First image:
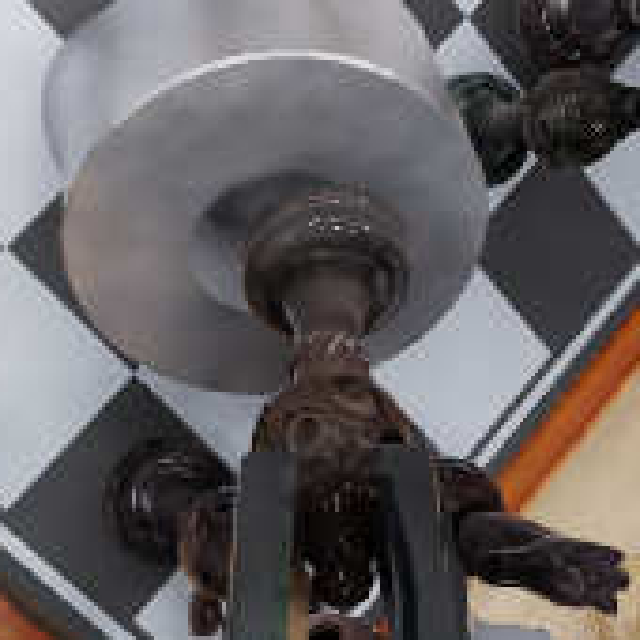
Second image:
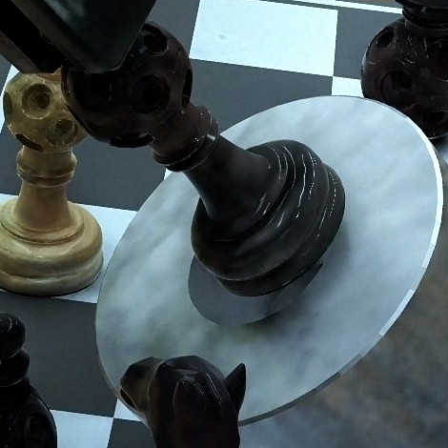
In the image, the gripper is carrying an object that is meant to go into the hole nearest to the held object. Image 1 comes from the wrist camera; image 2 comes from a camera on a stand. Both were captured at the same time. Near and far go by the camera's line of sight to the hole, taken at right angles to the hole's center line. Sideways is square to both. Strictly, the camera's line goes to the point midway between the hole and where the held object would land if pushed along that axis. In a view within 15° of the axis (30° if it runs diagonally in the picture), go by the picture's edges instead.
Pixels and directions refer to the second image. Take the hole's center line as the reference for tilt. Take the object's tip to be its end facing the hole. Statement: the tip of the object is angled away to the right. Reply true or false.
true
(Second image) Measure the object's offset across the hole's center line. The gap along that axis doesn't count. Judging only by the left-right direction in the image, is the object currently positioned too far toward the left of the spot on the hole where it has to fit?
No
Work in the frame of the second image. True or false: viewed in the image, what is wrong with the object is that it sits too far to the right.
True
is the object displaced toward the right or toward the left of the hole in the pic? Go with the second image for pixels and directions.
toward the right
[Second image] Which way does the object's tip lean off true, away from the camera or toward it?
Toward
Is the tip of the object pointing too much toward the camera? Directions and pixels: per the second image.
Yes
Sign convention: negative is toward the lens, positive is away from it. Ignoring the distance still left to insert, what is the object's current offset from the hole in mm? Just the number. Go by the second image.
-5.7
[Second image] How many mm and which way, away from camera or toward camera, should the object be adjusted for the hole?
5.7 mm away from the camera.
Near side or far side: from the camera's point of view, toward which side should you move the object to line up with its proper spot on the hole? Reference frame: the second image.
Far side
